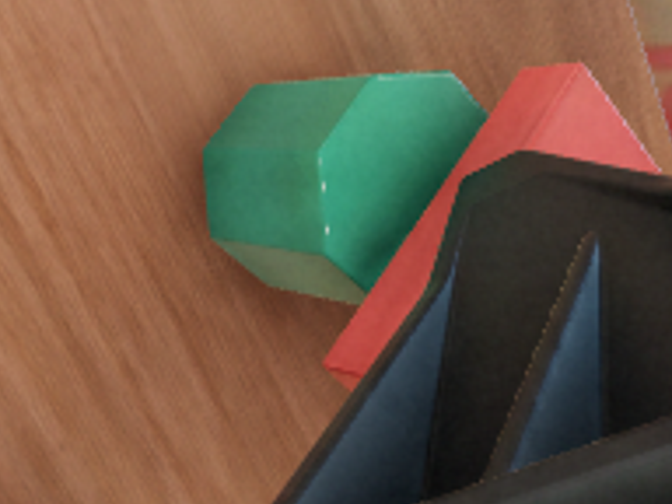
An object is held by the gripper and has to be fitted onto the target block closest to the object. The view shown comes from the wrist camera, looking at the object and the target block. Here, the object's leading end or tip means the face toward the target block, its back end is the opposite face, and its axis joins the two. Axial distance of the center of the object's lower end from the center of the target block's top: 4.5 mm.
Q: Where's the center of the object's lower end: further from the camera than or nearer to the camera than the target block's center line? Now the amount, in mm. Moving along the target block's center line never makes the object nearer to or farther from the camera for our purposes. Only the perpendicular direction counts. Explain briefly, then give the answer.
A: Leading end at (478, 259), target block at (422, 188)
Gap along the axis ≈ 4.5 mm
Pushed straight on, it lands at (461, 256)
Its miss has a component of 46.0 px further from the camera
Scale that way ≈ 4.74 px/mm
Offset = 46.0 / 4.74 = 9.7 mm
Final answer: 9.7 mm further
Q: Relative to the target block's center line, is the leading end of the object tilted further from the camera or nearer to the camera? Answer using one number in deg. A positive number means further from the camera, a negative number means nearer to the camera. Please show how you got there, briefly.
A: If it were straight, the object would be seen about 41° from end-on
It's seen about 42° from end-on
Its back end leans 42 - 41 = 1° further from the camera, so its leading end points nearer to the camera
Final answer: -1
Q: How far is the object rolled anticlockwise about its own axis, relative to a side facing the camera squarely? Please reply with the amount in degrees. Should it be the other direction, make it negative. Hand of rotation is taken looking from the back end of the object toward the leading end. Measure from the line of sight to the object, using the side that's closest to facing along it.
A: -33
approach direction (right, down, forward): [-0.65, -0.01, 0.76]
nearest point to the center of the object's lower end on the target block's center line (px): (439, 190)
